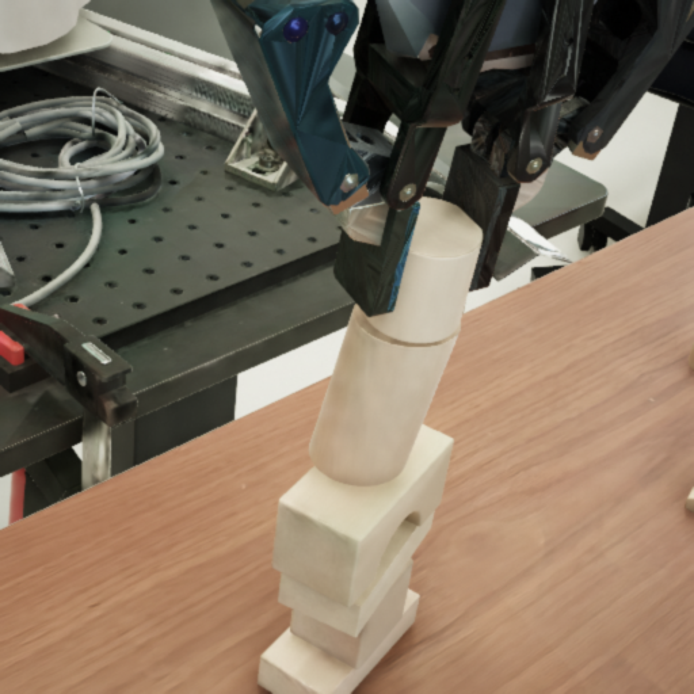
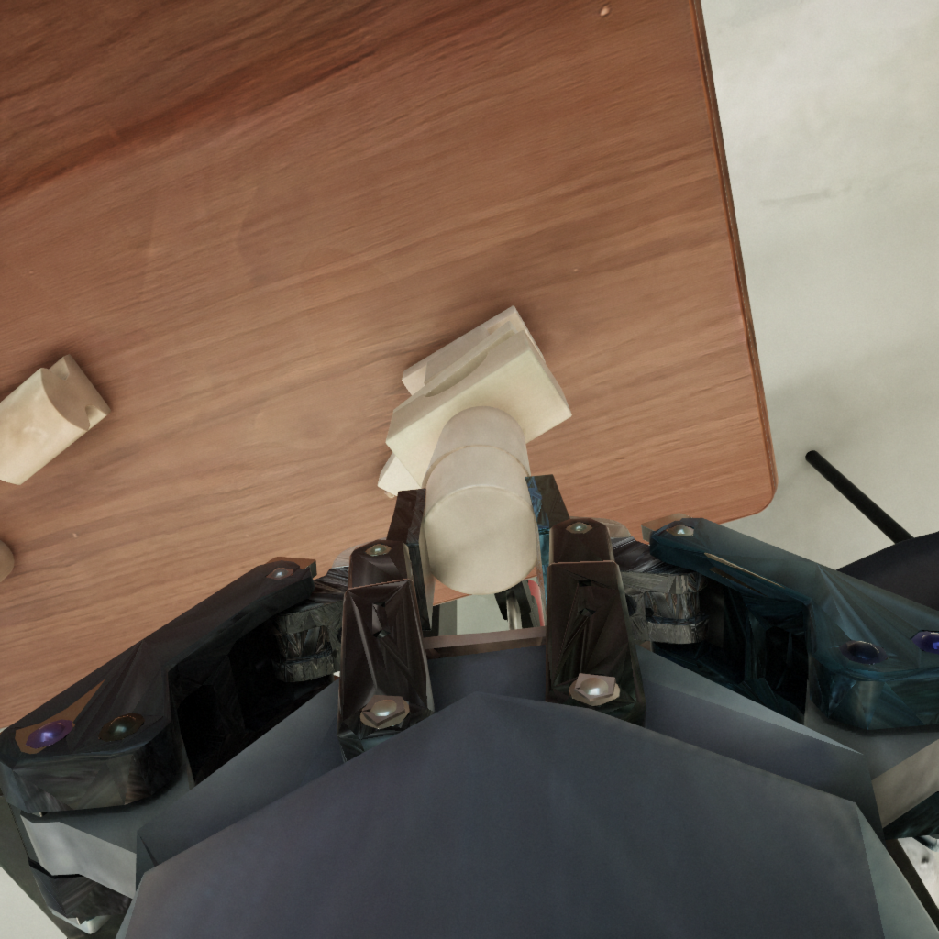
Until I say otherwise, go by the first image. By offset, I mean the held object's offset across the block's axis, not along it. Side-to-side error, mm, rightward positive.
0.8 mm
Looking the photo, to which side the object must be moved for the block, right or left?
Left
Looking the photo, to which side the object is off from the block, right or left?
Right
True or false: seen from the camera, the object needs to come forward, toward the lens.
False
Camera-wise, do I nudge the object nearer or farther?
farther
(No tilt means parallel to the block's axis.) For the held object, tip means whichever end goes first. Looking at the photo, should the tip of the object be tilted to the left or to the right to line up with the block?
To the right.
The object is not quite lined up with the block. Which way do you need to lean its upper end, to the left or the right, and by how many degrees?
To the left, 3°
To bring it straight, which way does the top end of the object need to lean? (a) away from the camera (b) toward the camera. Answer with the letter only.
a
